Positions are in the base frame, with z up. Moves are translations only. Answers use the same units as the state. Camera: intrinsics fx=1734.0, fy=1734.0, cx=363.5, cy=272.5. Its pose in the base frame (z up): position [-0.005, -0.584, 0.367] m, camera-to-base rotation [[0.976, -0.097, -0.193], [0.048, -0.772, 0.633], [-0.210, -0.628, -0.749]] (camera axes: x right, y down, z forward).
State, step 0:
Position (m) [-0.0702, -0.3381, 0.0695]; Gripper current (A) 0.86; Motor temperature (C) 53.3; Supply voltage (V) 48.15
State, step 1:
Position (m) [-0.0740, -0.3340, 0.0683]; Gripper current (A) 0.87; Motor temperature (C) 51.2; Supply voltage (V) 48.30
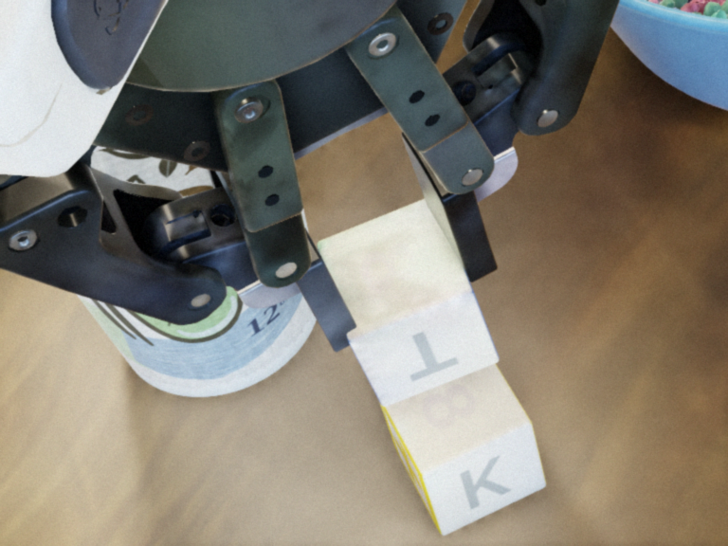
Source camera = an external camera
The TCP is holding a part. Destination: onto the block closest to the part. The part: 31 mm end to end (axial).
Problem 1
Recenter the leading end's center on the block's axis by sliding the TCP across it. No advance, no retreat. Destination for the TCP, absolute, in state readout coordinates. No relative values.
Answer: [-0.0697, -0.3440, 0.0683]
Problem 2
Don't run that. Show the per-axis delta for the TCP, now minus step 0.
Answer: [-0.0038, 0.0041, -0.0012]
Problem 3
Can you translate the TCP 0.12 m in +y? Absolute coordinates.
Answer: [-0.0740, -0.2140, 0.0683]
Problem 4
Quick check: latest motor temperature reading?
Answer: 51.2 C
